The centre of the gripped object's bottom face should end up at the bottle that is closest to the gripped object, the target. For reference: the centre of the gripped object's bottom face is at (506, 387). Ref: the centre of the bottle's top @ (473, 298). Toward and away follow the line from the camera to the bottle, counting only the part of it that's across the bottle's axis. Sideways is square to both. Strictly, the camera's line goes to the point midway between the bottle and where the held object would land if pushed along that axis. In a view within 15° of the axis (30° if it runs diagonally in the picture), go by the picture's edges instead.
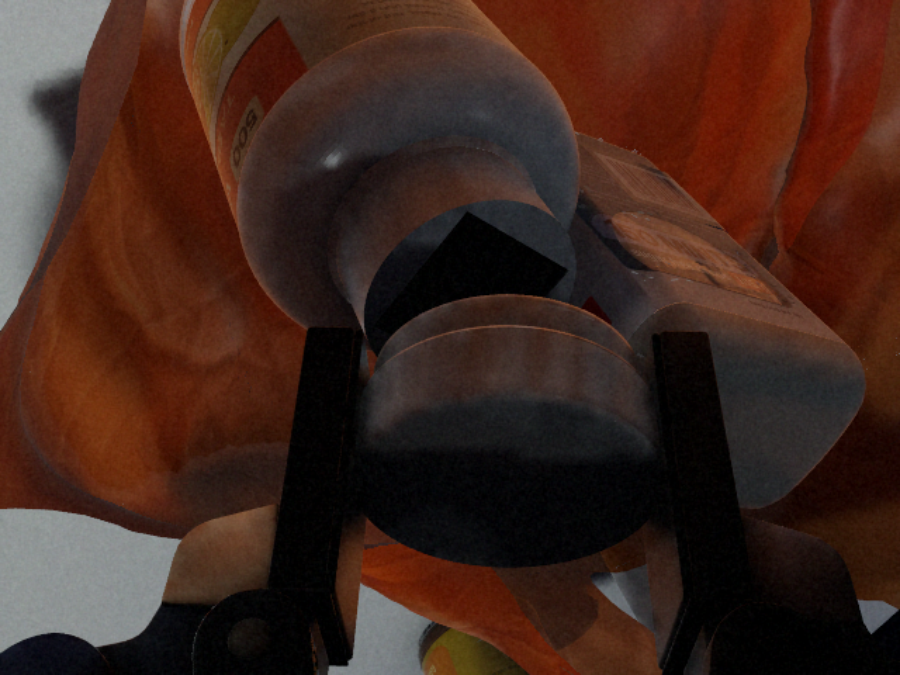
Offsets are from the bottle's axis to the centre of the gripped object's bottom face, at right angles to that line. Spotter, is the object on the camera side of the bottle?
No
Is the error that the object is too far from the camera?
Yes
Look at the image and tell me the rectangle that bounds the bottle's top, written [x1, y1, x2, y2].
[364, 199, 576, 383]
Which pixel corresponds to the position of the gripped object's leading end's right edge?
(636, 356)
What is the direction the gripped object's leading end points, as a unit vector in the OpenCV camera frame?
[0.04, -0.75, 0.66]
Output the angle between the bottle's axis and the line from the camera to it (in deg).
44
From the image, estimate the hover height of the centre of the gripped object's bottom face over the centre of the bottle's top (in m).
0.0120
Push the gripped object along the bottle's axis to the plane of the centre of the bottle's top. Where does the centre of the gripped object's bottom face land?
(474, 332)
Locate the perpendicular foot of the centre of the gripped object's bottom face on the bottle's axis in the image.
(505, 352)
